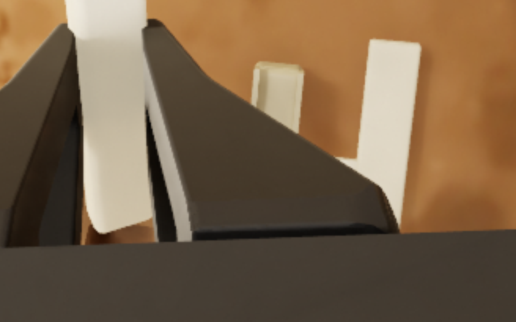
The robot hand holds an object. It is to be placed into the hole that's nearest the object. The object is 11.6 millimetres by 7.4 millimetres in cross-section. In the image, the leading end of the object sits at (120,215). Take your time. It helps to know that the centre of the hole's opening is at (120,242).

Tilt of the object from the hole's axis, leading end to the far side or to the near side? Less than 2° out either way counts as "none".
none

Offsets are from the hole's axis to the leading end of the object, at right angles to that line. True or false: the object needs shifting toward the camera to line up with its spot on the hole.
False

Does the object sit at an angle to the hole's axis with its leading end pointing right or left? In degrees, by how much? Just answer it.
1° right

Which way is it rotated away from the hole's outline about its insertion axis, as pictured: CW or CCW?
CCW

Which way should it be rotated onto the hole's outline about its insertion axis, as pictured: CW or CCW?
CW

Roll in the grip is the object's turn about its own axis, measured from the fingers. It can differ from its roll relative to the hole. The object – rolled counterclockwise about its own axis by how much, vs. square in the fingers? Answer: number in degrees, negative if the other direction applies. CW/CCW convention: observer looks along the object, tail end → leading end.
18

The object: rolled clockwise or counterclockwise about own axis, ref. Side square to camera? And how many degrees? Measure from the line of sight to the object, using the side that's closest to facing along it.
16° counterclockwise
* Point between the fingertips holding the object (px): (111,52)
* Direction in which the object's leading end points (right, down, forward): [0.07, 0.75, 0.66]
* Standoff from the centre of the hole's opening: 13.2 mm
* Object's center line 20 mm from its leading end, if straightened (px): (118,144)
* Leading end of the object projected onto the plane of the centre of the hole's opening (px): (122,257)
